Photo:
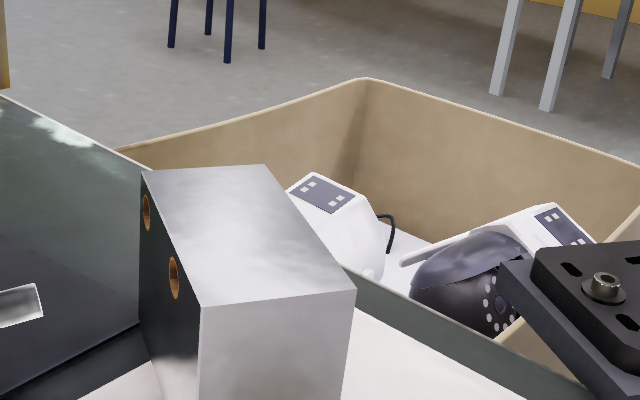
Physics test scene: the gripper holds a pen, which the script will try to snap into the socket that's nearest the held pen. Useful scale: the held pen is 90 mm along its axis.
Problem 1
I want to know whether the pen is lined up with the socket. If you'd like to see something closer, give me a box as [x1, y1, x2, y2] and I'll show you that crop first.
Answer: [0, 130, 270, 400]
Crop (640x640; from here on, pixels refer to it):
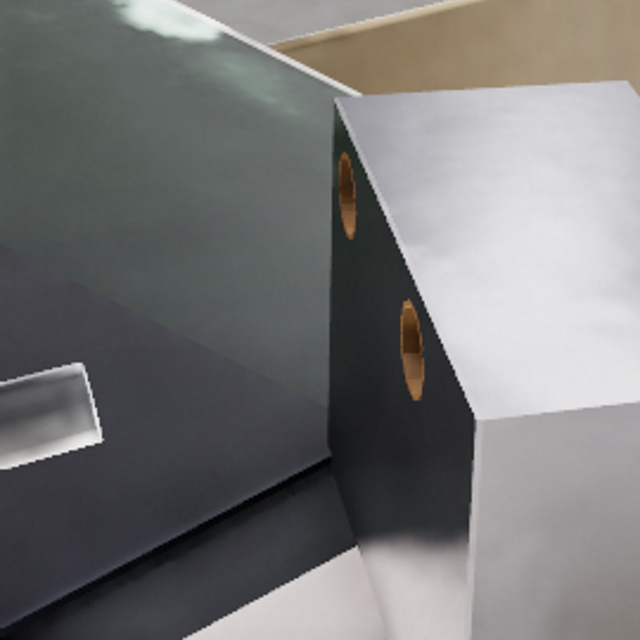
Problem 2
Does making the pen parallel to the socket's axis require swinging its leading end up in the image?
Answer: no
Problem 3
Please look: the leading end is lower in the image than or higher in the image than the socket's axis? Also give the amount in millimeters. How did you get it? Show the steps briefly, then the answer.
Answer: Leading end at (91, 401), socket at (411, 350)
Gap along the axis ≈ 35.4 mm
Pushed straight in, it lands at (402, 367)
Its miss has a component of 16.5 px down in the image
Scale that way ≈ 8.48 px/mm
Offset = 16.5 / 8.48 = 1.9 mm
Final answer: lower, 1.9 mm
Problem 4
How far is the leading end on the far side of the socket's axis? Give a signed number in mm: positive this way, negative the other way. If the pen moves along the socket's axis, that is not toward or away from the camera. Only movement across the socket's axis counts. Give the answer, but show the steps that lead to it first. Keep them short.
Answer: Leading end at (91, 401), socket at (411, 350)
Gap along the axis ≈ 35.4 mm
Pushed straight in, it lands at (402, 367)
Its miss has a component of 10.6 px farther from the camera
Scale that way ≈ 1.7 px/mm
Offset = 10.6 / 1.7 = 6.2 mm
Final answer: 6.2
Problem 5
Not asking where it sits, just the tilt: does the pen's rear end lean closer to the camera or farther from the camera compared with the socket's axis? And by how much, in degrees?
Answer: farther, 6°
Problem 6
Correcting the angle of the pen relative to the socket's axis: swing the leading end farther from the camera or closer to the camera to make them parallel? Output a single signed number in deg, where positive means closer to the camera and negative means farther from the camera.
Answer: -6
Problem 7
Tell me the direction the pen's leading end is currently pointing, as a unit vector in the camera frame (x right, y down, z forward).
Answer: [0.93, -0.24, 0.29]
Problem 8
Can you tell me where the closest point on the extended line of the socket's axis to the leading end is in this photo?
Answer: (93, 383)
